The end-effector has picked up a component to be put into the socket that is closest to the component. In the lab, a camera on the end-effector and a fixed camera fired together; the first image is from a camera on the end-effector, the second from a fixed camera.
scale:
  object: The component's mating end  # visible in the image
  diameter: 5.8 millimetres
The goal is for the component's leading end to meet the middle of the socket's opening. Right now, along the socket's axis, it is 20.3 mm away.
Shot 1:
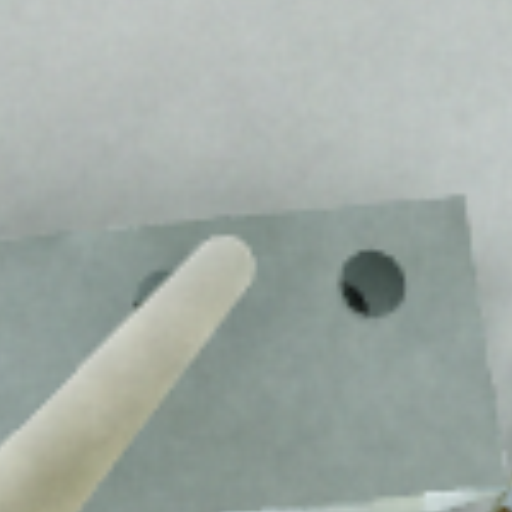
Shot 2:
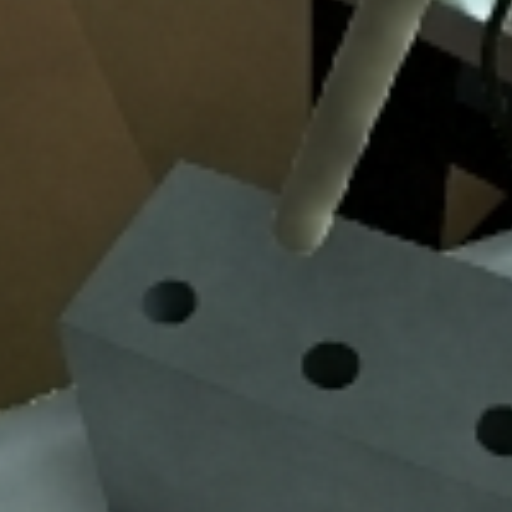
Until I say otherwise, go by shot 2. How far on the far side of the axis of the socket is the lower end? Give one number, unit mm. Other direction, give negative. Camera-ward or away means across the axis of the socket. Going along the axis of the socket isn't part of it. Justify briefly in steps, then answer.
Lower end at [292, 240], socket at [331, 365]
Gap along the axis ≈ 20.3 mm
Pushed straight in, it lands at [295, 358]
Its miss has a component of 6.8 px away from the camera
Scale that way ≈ 7.02 px/mm
Offset = 6.8 / 7.02 = 1.0 mm
Answer: 1.0
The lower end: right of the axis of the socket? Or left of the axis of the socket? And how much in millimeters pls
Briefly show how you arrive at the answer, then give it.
Lower end at [292, 240], socket at [331, 365]
Gap along the axis ≈ 20.3 mm
Pushed straight in, it lands at [295, 358]
Its miss has a component of 35.6 px left
Scale that way ≈ 8.64 px/mm
Offset = 35.6 / 8.64 = 4.1 mm
Answer: 4.1 mm left
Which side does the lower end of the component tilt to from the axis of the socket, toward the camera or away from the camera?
toward
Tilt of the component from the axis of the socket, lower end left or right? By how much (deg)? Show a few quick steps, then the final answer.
Lower end at [292, 240]
20 mm back along its center line: [355, 90]
If it were straight, that would be at [291, 95]
The difference has a component of 64.4 px right
At about 10.76 px/mm, that's 64.4 / 10.76 = 6.0 mm
Its upper end leans asin(6.0 / 20) = 17° that way, so its lower end points left
Answer: 17° left
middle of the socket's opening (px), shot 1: [167, 303]
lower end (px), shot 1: [226, 264]
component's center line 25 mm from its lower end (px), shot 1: [197, 296]
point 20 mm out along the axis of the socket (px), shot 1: [184, 279]
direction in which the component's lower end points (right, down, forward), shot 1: [0.17, 0.11, 0.98]
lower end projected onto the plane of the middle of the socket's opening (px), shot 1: [205, 290]
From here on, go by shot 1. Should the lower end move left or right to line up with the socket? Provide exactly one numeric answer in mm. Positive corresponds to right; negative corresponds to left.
-4.0
